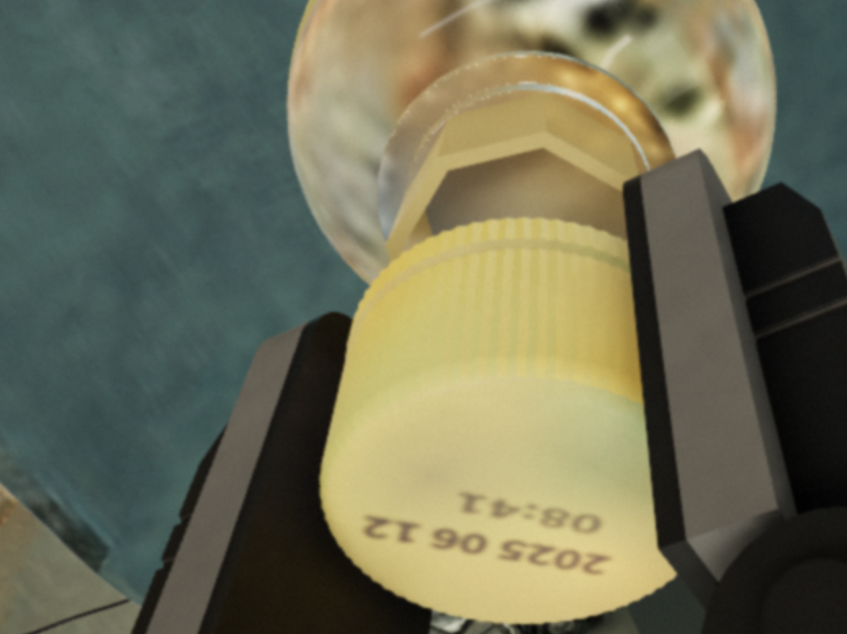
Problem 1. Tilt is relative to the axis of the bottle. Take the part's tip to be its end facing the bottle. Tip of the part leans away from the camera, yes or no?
No
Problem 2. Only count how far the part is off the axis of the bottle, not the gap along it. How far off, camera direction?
6.2 mm too far from the camera.
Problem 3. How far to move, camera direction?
6.2 mm toward the camera.
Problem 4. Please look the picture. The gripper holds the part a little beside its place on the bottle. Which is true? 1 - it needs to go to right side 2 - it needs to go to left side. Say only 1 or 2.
2
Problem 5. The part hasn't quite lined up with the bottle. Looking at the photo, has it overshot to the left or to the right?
It has overshot to the right.
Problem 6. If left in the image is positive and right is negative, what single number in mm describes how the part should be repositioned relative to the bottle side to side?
+0.6 mm
